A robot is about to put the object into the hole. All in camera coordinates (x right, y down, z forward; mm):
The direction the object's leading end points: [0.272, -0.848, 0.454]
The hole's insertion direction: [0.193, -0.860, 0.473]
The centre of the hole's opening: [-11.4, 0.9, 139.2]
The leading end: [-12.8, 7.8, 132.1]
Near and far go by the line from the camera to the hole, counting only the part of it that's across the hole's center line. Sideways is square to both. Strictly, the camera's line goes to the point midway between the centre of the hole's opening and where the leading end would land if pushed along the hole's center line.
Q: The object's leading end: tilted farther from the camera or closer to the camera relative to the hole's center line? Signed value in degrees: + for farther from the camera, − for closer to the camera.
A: -2
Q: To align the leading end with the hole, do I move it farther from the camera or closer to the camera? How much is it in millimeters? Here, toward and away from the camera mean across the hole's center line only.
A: Farther, 3 mm
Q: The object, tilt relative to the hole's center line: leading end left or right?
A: Right
